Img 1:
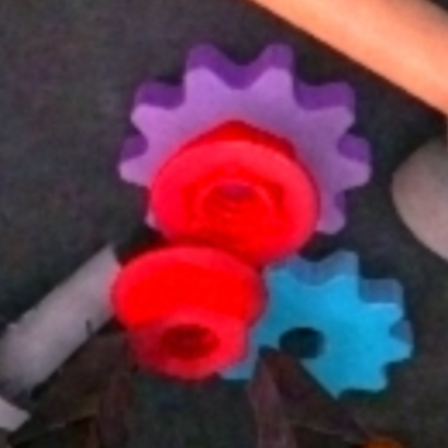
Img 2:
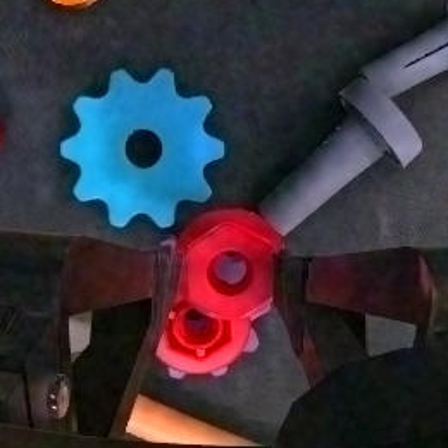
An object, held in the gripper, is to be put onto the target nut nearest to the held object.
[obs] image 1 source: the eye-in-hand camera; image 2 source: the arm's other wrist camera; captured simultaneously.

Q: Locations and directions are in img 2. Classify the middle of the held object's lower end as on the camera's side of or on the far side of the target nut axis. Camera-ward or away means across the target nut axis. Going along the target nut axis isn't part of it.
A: camera's side

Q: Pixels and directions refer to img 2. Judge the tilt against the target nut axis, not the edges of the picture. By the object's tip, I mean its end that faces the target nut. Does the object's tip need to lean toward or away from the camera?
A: It needs to lean toward the camera.

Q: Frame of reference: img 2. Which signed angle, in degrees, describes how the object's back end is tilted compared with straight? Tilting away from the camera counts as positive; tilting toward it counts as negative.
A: -5°

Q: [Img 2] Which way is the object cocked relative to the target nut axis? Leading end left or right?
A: right

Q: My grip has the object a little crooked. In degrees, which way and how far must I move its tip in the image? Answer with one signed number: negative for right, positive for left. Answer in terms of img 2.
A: 5°

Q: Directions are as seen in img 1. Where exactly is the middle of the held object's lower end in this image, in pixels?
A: [189, 295]

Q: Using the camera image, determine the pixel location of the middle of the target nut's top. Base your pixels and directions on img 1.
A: [234, 210]

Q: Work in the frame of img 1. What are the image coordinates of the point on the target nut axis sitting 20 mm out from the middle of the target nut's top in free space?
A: [226, 281]

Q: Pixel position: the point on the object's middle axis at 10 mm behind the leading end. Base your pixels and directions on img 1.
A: [189, 332]

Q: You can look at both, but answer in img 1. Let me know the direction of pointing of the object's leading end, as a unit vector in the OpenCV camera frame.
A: [0.02, -0.76, 0.65]

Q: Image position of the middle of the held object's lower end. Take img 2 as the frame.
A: [229, 264]

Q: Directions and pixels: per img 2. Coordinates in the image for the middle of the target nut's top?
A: [198, 327]

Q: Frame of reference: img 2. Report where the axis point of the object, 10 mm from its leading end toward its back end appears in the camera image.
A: [229, 271]

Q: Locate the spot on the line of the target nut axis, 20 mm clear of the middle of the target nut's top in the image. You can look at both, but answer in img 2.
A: [202, 353]

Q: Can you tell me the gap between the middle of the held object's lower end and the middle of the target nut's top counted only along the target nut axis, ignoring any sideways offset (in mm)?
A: 4.5 mm

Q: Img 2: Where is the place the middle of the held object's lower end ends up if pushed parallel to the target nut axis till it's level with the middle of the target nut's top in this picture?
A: [227, 261]

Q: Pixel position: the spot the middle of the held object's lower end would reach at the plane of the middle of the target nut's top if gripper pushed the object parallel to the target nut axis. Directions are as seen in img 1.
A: [191, 281]
